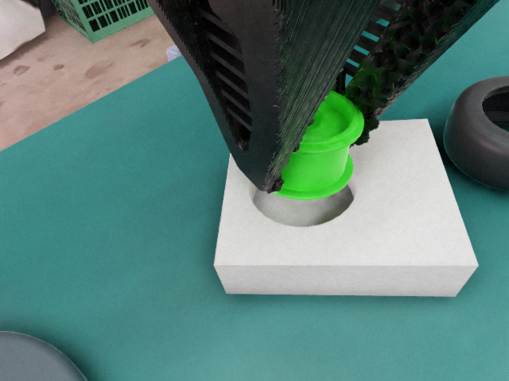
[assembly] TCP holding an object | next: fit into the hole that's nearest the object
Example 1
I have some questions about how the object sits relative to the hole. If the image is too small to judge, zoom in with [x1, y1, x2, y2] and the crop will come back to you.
[210, 70, 400, 260]
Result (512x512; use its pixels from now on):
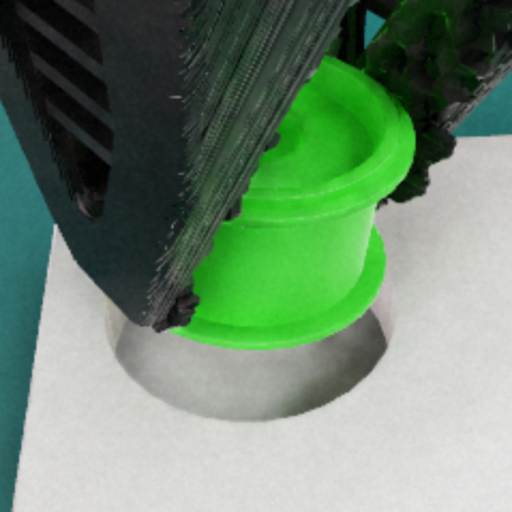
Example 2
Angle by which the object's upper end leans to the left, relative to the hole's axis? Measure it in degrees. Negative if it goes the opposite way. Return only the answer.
-6
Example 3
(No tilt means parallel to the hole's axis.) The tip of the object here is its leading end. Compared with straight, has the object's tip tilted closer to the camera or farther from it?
Closer to the camera.
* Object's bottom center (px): (243, 259)
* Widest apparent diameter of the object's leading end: 274 px
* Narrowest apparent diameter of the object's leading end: 178 px
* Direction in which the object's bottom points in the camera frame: [0.01, 0.70, 0.71]
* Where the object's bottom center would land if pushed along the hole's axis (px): (245, 299)
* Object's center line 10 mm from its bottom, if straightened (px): (241, 203)
